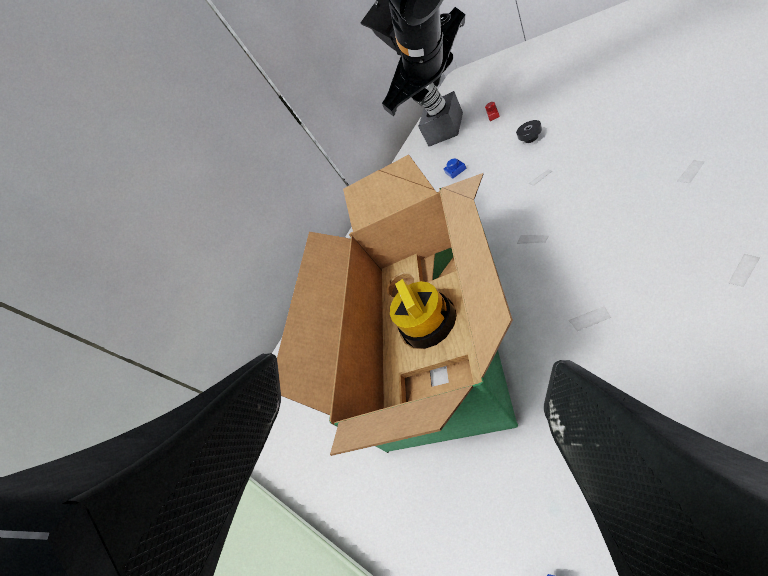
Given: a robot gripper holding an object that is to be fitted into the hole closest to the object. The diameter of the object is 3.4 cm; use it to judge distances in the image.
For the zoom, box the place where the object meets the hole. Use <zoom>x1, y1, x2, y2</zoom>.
<zoom>390, 50, 490, 150</zoom>
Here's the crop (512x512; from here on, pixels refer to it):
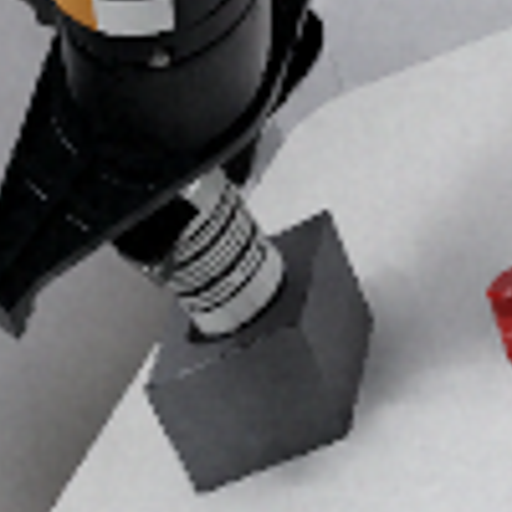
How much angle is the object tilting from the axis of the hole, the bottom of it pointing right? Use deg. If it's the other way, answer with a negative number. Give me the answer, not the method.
9
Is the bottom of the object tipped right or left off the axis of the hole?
Right
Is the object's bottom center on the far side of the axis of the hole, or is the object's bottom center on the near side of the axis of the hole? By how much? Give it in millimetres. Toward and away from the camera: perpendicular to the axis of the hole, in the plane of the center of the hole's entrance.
Can't tell exactly from this view: somewhere between 16 mm to the near side and 3 mm to the far side. I'd look again from closer, or from another side.
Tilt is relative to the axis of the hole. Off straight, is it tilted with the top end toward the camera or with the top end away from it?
Top toward
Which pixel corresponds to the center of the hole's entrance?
(236, 308)
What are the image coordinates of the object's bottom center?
(240, 293)
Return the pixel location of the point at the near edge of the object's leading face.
(252, 316)
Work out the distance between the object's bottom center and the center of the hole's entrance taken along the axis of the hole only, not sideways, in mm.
5
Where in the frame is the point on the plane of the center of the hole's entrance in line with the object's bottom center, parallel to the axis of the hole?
(246, 306)
